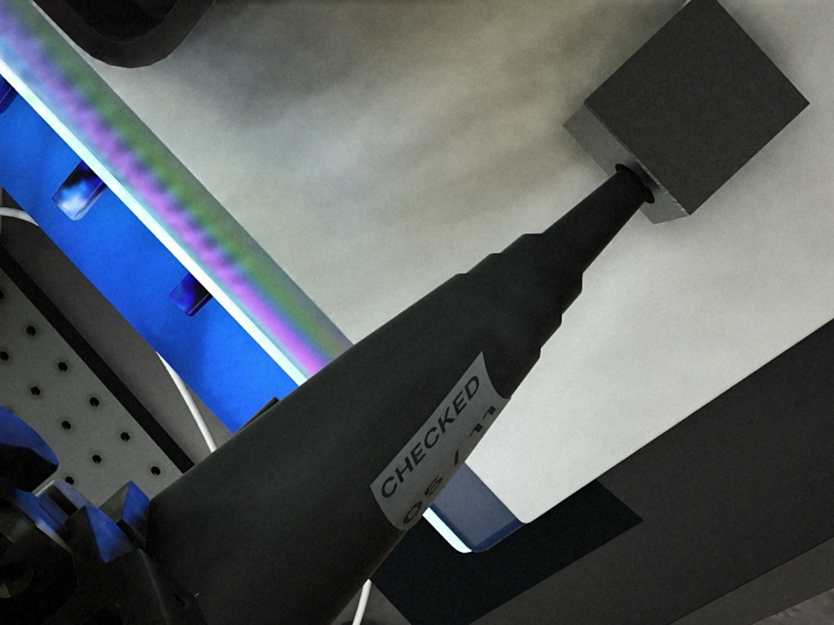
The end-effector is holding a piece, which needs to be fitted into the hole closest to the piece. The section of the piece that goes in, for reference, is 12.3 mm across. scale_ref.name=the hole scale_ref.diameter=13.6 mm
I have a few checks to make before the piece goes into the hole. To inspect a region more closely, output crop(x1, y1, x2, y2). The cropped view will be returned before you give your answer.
crop(530, 110, 690, 270)
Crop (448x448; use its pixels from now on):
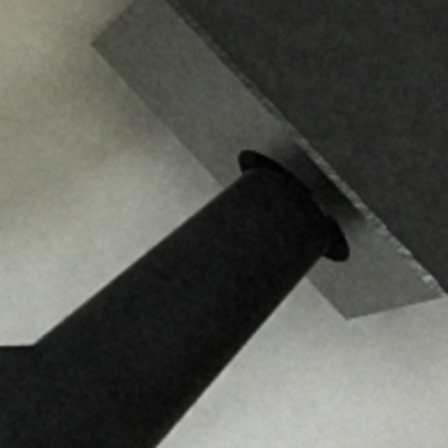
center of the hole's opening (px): (293, 206)
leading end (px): (285, 211)
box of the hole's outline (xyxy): [238, 150, 349, 262]
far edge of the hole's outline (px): (277, 221)
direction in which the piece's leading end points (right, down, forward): [0.72, -0.67, 0.19]
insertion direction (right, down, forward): [0.73, -0.68, -0.02]
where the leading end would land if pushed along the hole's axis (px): (297, 201)
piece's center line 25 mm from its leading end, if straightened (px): (78, 405)
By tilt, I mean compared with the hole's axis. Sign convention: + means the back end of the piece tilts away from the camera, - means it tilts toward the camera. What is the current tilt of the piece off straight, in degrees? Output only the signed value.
-12
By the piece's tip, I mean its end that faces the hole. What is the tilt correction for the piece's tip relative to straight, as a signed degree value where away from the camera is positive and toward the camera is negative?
-12°
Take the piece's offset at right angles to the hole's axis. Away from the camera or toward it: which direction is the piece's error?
Toward the camera.
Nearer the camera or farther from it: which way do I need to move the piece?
Farther from it.
